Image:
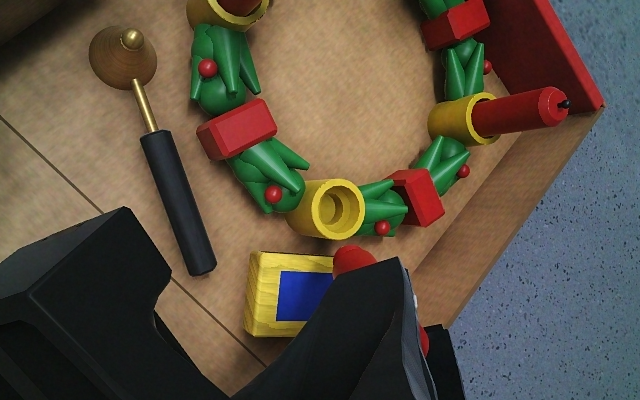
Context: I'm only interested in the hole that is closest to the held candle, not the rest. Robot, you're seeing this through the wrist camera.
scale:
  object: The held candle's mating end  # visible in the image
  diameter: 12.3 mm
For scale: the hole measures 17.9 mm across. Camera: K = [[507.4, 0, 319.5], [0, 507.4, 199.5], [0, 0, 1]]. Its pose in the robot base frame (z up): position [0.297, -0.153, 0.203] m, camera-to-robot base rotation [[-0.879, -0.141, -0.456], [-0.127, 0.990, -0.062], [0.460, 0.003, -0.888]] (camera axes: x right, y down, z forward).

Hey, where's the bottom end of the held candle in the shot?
[348, 258]
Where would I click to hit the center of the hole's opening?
[339, 209]
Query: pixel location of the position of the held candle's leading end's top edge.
[351, 243]
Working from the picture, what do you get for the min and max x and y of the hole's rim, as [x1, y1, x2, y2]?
[318, 185, 359, 232]
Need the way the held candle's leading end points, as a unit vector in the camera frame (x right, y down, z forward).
[-0.17, -0.29, 0.94]
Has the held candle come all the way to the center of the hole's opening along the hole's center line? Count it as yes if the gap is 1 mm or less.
no
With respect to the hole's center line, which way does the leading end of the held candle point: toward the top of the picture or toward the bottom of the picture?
up
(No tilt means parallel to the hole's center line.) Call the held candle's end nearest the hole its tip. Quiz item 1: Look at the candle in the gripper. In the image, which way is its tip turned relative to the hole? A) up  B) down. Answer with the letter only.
A
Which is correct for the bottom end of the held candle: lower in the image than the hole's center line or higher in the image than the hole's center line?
lower
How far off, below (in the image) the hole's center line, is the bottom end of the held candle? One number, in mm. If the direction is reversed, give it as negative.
18
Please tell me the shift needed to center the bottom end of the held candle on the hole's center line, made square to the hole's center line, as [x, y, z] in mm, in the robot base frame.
[-1.4, -18.0, 0.0]
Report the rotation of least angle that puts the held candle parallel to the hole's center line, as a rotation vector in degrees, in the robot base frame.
[19, -14, 0]
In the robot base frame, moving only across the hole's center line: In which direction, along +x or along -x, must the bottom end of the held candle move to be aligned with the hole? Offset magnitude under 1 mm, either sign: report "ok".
-x
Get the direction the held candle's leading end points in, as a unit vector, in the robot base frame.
[-0.24, -0.32, -0.92]
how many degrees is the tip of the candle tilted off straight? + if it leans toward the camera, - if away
-15.0°
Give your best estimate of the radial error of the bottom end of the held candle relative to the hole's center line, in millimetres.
18
